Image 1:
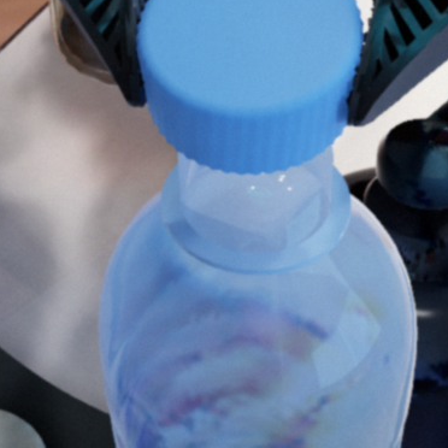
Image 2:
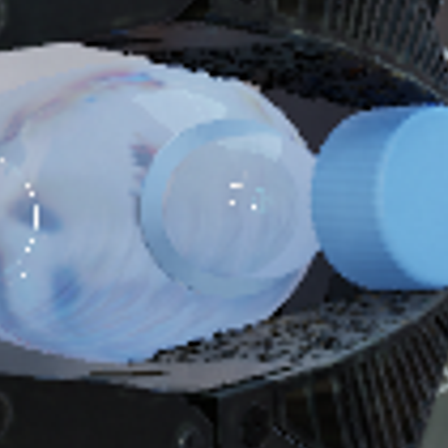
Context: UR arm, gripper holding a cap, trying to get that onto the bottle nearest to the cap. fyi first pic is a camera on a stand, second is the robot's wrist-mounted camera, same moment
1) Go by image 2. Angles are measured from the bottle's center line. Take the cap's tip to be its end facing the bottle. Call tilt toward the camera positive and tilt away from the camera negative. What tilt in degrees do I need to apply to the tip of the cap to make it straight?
-15°

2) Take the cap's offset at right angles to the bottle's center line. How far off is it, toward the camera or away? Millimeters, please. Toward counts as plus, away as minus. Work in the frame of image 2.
-8.8 mm

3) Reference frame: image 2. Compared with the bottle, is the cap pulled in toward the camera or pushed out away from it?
Pushed out
